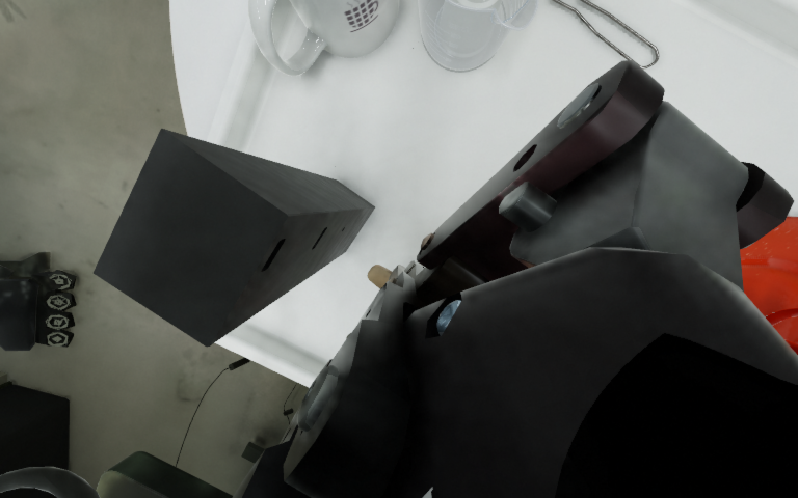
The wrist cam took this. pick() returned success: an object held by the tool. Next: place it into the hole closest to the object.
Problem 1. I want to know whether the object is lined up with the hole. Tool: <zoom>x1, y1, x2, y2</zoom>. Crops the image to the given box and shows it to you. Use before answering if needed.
<zoom>280, 190, 400, 310</zoom>
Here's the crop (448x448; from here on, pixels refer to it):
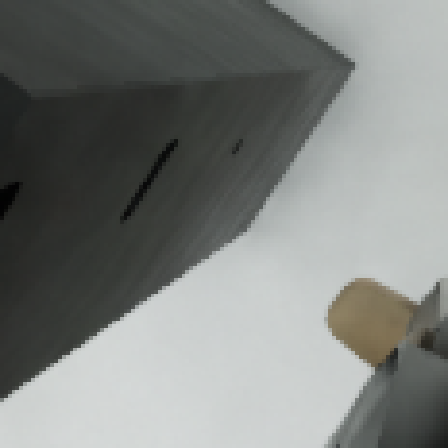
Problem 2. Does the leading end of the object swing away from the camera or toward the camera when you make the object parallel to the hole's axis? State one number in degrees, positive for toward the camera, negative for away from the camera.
-1
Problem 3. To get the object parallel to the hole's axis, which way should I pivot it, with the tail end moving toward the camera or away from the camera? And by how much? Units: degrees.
1° toward
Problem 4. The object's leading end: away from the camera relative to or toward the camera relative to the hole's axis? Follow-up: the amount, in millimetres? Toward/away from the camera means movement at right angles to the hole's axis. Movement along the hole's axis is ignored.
Can't tell exactly from this view: probably between 4.0 mm toward and 6.0 mm away. A closer look or another angle would help.
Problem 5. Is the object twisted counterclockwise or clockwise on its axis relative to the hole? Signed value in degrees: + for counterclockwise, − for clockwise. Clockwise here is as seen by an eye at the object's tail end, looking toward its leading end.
13
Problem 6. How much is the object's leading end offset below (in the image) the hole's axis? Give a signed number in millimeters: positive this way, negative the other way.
-1.5
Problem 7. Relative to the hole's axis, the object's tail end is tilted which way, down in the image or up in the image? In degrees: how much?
1° down
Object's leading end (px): (336, 296)
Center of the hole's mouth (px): (148, 181)
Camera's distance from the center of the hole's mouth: 13.5 cm
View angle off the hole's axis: 78°
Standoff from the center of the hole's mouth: 28.5 mm
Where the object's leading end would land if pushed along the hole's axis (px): (153, 169)
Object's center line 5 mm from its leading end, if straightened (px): (368, 317)
